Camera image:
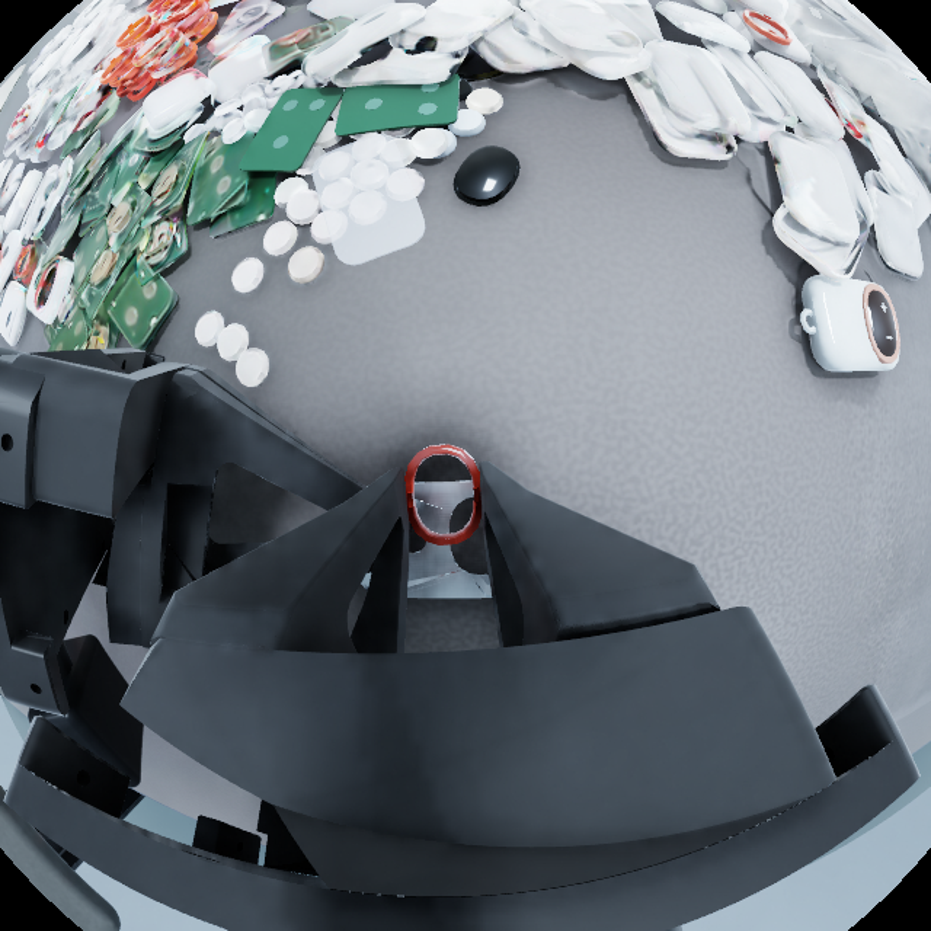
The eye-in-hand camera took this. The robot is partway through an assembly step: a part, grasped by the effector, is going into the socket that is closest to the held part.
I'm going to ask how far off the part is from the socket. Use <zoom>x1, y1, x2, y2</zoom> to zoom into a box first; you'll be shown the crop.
<zoom>270, 280, 610, 620</zoom>
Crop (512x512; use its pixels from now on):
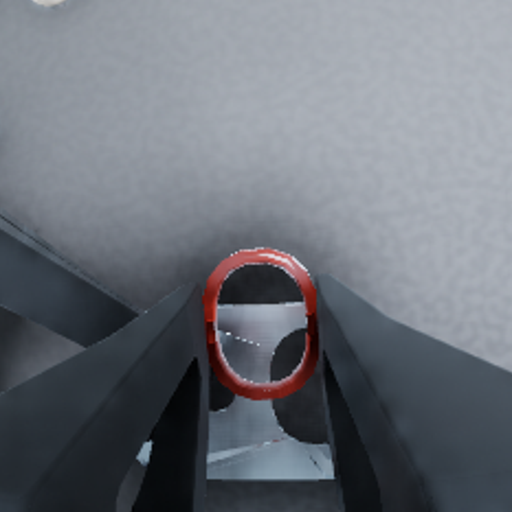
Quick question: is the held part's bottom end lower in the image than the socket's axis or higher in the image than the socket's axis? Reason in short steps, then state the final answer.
Leading end at (261, 323), socket at (250, 395)
Gap along the axis ≈ 2.5 mm
Pushed straight in, it lands at (263, 321)
Its miss has a component of 75.3 px up in the image
Scale that way ≈ 4.98 px/mm
Offset = 75.3 / 4.98 = 15.1 mm
So: higher
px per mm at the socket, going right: 5.0
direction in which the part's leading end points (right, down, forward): [-0.02, -0.10, 0.99]
